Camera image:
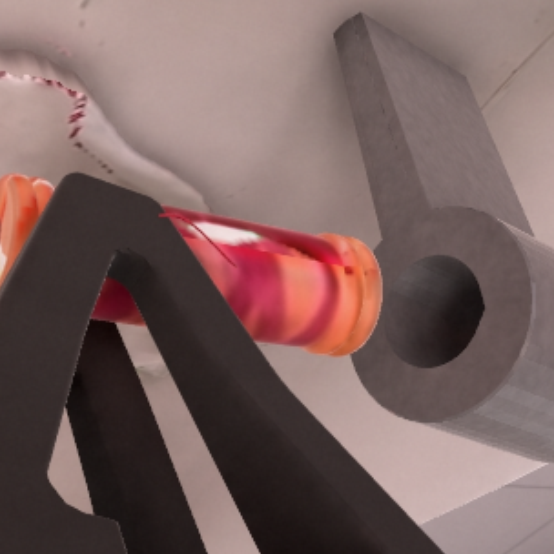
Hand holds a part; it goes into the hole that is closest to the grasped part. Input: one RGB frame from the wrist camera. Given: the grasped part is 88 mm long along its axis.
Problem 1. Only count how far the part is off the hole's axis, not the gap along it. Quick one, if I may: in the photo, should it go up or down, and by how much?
Up, 3 mm

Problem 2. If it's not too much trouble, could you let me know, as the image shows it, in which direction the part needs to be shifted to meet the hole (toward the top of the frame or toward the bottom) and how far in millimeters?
Toward the top of the frame, 3 mm

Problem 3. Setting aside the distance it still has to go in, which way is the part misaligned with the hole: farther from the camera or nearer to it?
Nearer

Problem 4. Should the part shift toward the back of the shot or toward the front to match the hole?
Toward the back

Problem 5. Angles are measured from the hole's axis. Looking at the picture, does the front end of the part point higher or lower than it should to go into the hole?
higher

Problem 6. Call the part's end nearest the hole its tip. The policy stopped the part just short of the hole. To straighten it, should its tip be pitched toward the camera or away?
Its tip should be pitched away from the camera.

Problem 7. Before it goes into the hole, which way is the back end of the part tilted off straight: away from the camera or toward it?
The back end is tilted 10° away from the camera.
